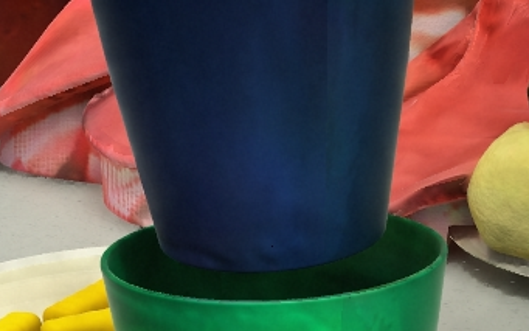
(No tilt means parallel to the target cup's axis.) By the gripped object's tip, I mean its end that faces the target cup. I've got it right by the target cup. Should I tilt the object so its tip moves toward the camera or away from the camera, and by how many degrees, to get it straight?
Tip toward the camera, 3°
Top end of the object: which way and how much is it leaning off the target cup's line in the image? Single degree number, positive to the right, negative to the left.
-2°
